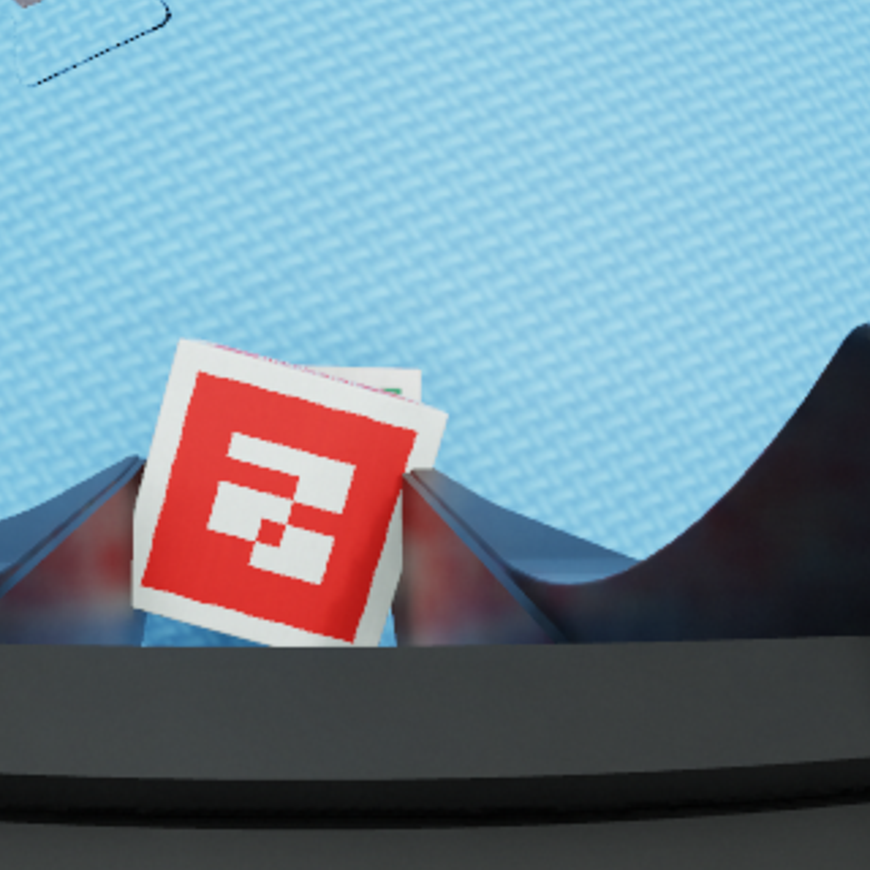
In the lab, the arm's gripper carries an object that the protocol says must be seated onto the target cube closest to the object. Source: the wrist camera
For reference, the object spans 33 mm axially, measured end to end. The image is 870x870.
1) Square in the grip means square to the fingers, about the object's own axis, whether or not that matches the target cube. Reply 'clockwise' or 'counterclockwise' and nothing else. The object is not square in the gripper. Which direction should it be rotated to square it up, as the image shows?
counterclockwise
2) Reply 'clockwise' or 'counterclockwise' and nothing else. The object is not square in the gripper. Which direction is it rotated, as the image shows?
clockwise
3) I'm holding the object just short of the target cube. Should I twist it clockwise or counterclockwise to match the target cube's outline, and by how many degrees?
Counterclockwise, 14 degrees.
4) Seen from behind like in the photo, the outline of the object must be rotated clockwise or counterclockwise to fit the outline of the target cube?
counterclockwise
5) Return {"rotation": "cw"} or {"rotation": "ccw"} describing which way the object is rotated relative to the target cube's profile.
{"rotation": "cw"}
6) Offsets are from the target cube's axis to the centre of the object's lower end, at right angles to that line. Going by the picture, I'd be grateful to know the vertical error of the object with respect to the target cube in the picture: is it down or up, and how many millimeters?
Down, 1 mm
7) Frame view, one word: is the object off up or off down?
down
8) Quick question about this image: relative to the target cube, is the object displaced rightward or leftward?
It's displaced leftward.
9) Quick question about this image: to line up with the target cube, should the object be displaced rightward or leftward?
It should be displaced rightward.
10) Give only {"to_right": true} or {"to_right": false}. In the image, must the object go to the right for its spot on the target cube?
{"to_right": true}
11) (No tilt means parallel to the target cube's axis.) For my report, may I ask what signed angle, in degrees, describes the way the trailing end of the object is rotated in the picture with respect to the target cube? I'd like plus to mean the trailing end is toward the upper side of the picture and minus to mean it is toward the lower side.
-11°
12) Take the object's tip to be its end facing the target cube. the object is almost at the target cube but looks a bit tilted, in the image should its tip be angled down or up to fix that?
its tip should be angled down.
